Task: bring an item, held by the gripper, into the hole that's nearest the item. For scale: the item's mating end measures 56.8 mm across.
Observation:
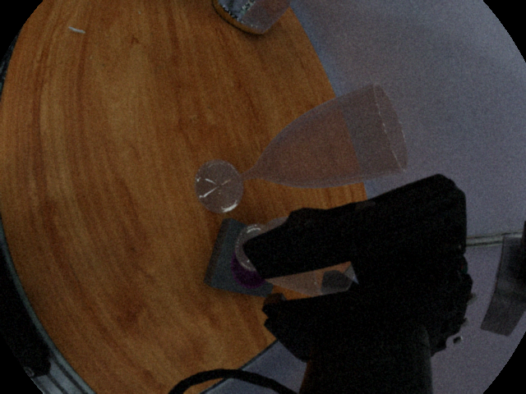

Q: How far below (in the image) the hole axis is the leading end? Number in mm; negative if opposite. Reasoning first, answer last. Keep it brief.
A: Leading end at [255, 247], hole at [254, 263]
Gap along the axis ≈ 15.1 mm
Pushed straight in, it lands at [248, 246]
Its miss has a component of 15.4 px up in the image
Scale that way ≈ 0.79 px/mm
Offset = 15.4 / 0.79 = 19.5 mm
Answer: -19.5

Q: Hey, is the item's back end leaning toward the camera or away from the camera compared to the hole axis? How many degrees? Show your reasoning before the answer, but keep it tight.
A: Leading end at [255, 247]
10 mm back along its center line: [260, 248]
If it were straight, that would be at [260, 248]
The difference has a component of 0.1 px toward the camera
At about 0.7 px/mm, that's 0.1 / 0.7 = 0.1 mm
Its back end leans asin(0.1 / 10) = 1° that way, so its leading end points away from the camera
Answer: toward, 1°

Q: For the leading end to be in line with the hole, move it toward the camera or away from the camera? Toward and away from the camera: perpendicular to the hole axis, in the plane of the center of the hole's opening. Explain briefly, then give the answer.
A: Leading end at [255, 247], hole at [254, 263]
Gap along the axis ≈ 15.1 mm
Pushed straight in, it lands at [248, 246]
Its miss has a component of 8.9 px toward the camera
Scale that way ≈ 0.65 px/mm
Offset = 8.9 / 0.65 = 13.7 mm
Answer: away

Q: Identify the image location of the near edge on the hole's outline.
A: [233, 259]

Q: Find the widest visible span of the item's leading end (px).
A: 47 px

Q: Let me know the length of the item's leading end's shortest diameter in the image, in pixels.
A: 39 px

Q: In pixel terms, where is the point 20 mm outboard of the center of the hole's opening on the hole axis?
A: [264, 265]

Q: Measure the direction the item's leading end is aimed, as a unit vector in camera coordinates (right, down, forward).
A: [-0.60, 0.11, 0.79]

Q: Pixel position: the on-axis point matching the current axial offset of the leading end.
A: [261, 264]
